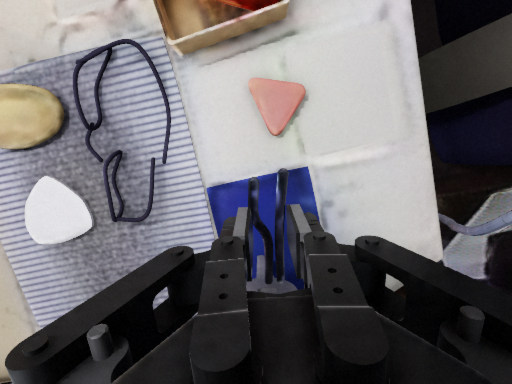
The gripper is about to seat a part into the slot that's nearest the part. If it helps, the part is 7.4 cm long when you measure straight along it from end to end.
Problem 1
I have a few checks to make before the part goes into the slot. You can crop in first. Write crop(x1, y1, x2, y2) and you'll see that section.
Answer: crop(230, 200, 340, 310)
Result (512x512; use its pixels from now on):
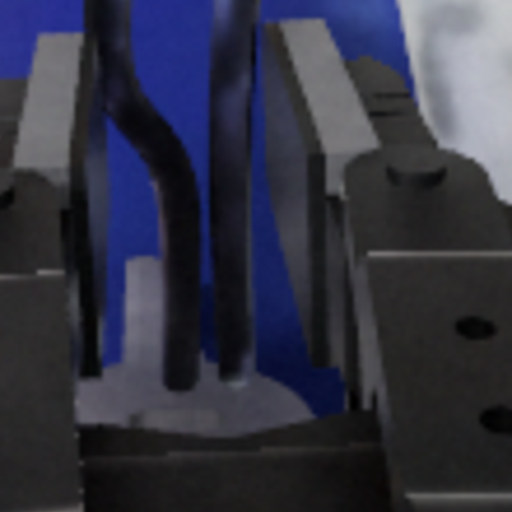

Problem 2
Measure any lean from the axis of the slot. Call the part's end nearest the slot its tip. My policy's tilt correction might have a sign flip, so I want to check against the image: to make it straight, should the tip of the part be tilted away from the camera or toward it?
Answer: The tip should be tilted toward the camera.

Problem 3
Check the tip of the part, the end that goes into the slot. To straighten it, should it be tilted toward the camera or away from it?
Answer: Toward the camera

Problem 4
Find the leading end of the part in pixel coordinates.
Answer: (208, 386)

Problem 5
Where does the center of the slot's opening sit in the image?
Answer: (174, 419)

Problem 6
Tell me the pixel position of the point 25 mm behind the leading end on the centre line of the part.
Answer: (208, 231)

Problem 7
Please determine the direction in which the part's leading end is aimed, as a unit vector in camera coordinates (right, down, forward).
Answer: [0.03, 0.90, 0.45]

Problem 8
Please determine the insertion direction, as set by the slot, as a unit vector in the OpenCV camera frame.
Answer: [0.00, 0.99, 0.15]

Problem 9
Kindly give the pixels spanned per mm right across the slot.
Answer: 7.7

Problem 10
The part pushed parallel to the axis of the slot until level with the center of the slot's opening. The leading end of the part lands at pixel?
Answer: (207, 420)

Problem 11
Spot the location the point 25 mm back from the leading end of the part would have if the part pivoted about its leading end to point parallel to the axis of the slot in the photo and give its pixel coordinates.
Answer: (209, 201)

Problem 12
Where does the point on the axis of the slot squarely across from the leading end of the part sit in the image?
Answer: (174, 386)
